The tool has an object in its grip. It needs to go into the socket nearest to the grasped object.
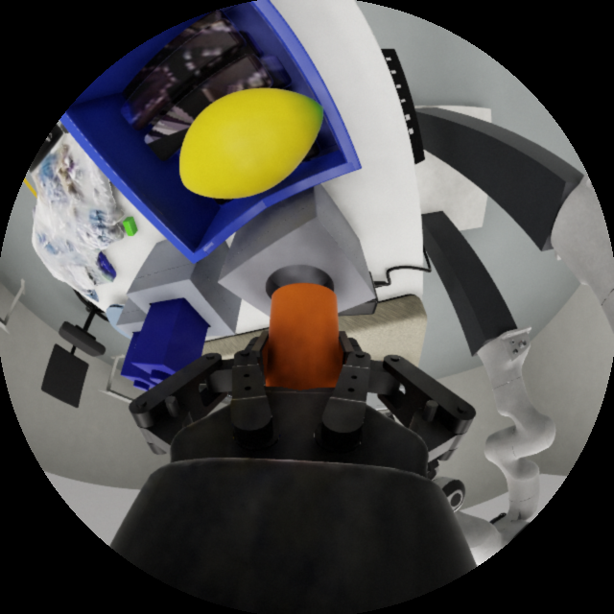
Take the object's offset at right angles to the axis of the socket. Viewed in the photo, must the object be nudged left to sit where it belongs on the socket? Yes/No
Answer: Yes

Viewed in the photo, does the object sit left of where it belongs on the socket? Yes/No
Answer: No

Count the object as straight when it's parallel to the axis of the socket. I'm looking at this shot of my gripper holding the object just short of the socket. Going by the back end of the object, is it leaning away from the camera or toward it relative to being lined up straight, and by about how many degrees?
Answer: Away from the camera, 10°
